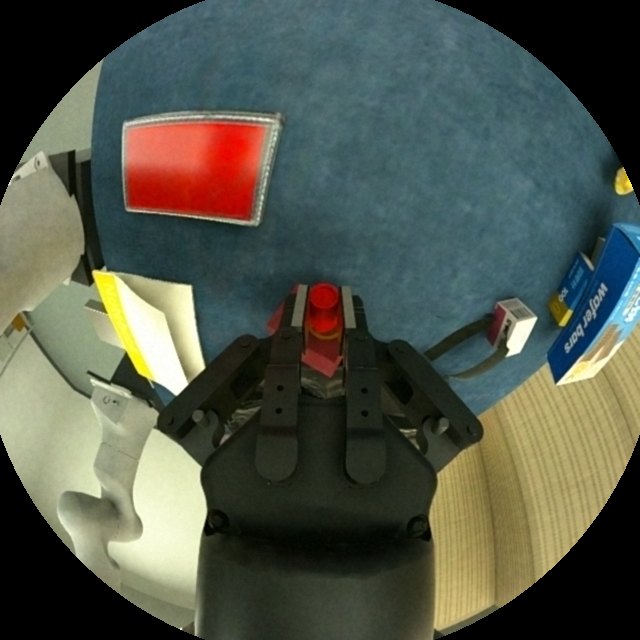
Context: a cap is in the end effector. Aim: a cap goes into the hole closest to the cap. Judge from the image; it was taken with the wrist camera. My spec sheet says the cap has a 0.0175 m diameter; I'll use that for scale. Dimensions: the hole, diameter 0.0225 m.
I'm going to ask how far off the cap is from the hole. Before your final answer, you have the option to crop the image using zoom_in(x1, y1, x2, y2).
zoom_in(260, 280, 360, 380)
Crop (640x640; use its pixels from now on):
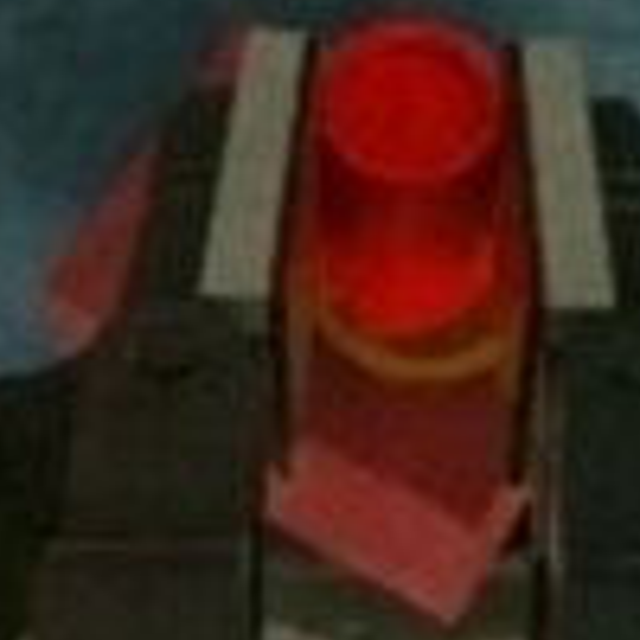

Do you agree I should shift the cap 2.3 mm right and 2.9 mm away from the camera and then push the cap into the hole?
Yes. It's already straight, so go ahead.
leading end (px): x=403, y=261
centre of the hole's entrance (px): x=424, y=267
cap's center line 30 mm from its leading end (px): x=409, y=104
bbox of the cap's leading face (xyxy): [322, 191, 485, 335]
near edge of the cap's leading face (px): x=398, y=335
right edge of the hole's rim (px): x=525, y=274
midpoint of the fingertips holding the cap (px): x=408, y=158
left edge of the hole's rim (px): x=323, y=259
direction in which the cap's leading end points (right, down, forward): [-0.01, 0.47, 0.88]
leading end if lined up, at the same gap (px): x=426, y=238
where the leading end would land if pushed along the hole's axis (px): x=402, y=289
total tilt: 0.7 degrees
